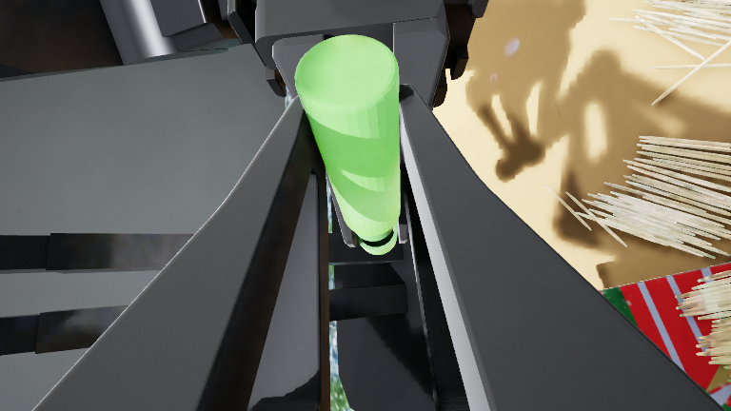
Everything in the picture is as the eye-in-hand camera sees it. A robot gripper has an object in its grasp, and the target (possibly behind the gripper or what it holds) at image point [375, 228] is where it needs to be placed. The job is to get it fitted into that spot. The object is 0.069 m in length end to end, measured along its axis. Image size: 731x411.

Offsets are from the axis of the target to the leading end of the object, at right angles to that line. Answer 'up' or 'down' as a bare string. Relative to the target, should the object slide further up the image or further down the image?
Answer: up

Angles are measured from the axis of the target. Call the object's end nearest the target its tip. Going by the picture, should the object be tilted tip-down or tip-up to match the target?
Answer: tip-up
